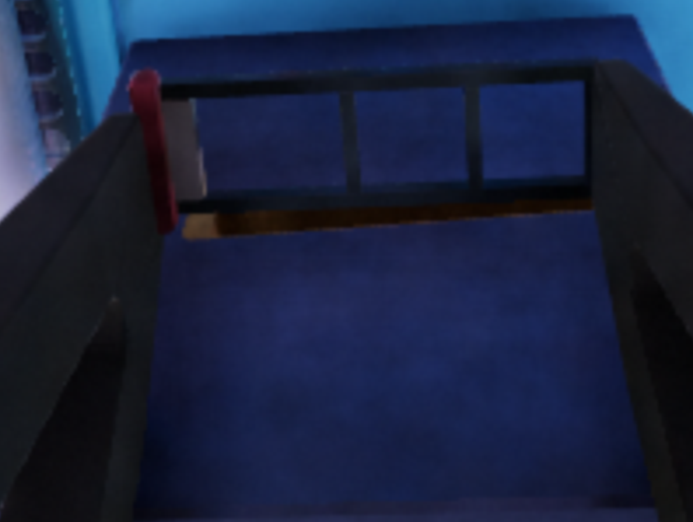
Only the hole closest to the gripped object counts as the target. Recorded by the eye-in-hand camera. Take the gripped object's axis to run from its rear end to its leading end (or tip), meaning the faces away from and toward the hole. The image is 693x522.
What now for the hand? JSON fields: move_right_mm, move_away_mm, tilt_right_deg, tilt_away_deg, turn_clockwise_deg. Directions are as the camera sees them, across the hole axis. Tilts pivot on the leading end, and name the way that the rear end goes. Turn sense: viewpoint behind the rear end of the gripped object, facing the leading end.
{"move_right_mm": 3.3, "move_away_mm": 12.1, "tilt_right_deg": 0, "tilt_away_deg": 0, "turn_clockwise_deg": 0}

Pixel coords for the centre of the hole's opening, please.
(408, 216)

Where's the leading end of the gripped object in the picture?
(374, 218)

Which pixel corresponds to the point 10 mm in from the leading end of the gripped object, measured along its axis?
(367, 126)

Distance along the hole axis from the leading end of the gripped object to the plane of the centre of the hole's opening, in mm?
11 mm

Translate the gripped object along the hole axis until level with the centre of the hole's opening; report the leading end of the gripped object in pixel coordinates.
(381, 310)
